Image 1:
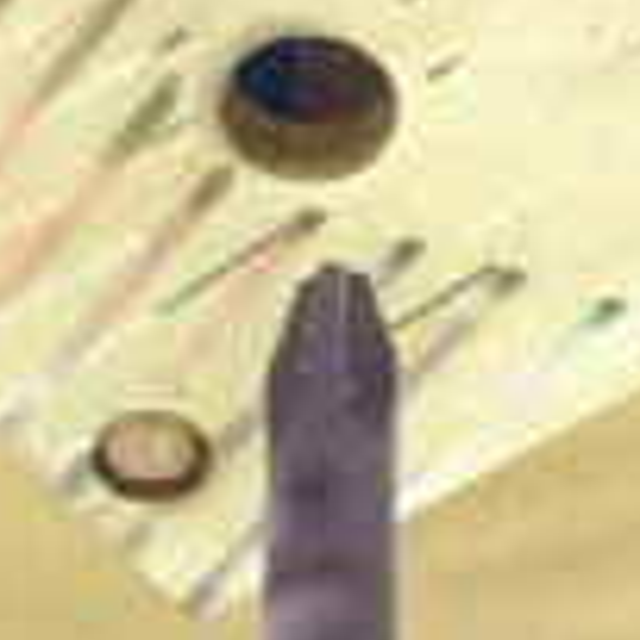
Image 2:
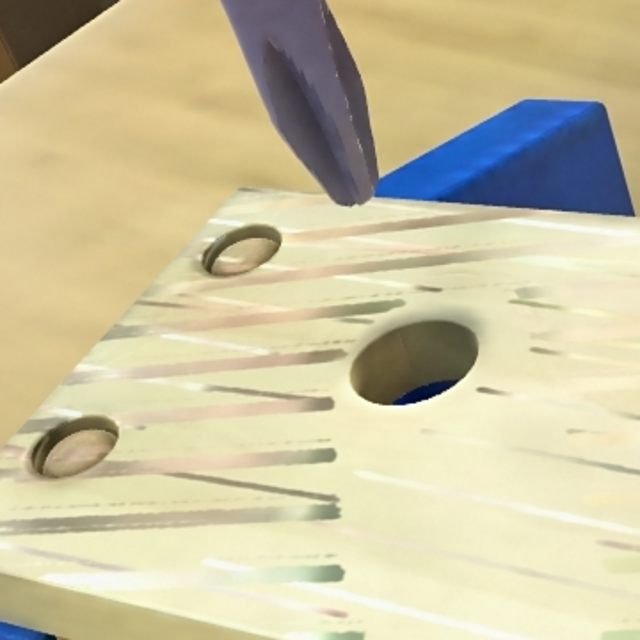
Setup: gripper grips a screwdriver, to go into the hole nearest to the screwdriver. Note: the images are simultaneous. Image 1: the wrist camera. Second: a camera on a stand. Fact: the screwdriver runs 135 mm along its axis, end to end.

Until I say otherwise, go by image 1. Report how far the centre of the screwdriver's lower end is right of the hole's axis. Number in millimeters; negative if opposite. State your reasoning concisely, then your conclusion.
Leading end at (335, 279), hole at (310, 111)
Gap along the axis ≈ 23.8 mm
Pushed straight in, it lands at (339, 112)
Its miss has a component of 29.3 px right
Scale that way ≈ 12.03 px/mm
Offset = 29.3 / 12.03 = 2.4 mm
Answer: 2.4
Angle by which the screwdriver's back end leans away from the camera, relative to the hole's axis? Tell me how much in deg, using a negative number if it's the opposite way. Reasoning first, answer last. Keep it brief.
If it were straight, the screwdriver would be seen about 36° from end-on
It's seen about 40° from end-on
Its back end leans 40 - 36 = 4° away from the camera, so its leading end points towards the camera
Answer: 4
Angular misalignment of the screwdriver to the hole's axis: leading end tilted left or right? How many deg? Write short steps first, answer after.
Leading end at (335, 279)
30 mm back along its center line: (330, 550)
If it were straight, that would be at (328, 531)
The difference has a component of 2.0 px right
At about 14.25 px/mm, that's 2.0 / 14.25 = 0.1 mm
Its back end leans asin(0.1 / 30) = 0° that way
Answer: 0 degrees
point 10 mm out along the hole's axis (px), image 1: (307, 178)
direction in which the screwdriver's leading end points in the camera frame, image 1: [0.00, -0.67, 0.74]
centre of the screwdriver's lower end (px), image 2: (358, 196)
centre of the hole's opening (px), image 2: (413, 360)
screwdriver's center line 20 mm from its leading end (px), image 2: (289, 37)
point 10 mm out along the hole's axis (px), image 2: (388, 290)
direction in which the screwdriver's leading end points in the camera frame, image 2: [0.36, 0.75, 0.55]
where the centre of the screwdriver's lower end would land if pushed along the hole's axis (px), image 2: (421, 371)
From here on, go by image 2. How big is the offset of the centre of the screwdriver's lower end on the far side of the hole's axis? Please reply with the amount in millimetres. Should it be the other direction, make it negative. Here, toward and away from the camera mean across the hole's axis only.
-2.4
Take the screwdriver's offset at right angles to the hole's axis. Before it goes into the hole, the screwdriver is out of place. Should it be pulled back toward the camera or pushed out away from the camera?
Pushed out
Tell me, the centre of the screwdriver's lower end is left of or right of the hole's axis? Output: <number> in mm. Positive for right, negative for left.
0.4
